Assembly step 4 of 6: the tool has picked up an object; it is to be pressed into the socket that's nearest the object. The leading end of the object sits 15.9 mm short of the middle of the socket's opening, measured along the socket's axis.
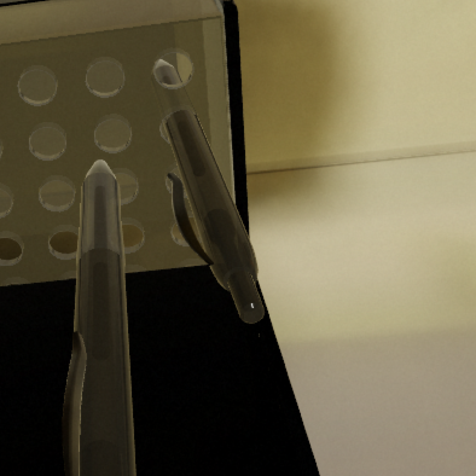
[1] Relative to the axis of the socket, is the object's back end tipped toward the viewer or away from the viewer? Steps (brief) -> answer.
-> If it were straight, the object would be seen about 30° from end-on
It's seen about 25° from end-on
Its back end leans 30 - 25 = 5° toward the viewer, so its leading end points away from the viewer
=> toward
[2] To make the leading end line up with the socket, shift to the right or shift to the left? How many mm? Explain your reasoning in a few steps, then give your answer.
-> Leading end at [100, 164], socket at [112, 136]
Gap along the axis ≈ 15.9 mm
Pushed straight in, it lands at [99, 138]
Its miss has a component of 13.0 px to the left
Scale that way ≈ 3.24 px/mm
Offset = 13.0 / 3.24 = 4.0 mm
=> right, 4.0 mm
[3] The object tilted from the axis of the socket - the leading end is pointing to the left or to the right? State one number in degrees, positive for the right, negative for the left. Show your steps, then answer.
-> Leading end at [100, 164]
50 mm back along its center line: [100, 256]
If it were straight, that would be at [102, 274]
The difference has a component of 0.8 px to the left
At about 4.37 px/mm, that's 0.8 / 4.37 = 0.2 mm
Its back end leans asin(0.2 / 50) = 0° that way
=> 0
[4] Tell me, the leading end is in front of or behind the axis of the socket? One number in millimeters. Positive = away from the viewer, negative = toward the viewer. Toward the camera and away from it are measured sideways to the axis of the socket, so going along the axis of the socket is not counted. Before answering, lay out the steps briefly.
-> Leading end at [100, 164], socket at [112, 136]
Gap along the axis ≈ 15.9 mm
Pushed straight in, it lands at [99, 138]
Its miss has a component of 1.5 px away from the viewer
Scale that way ≈ 2.85 px/mm
Offset = 1.5 / 2.85 = 0.5 mm
=> +0.5
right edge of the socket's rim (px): [130, 135]
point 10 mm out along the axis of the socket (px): [113, 152]
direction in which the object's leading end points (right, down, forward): [0.02, -0.36, 0.93]
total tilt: 6°
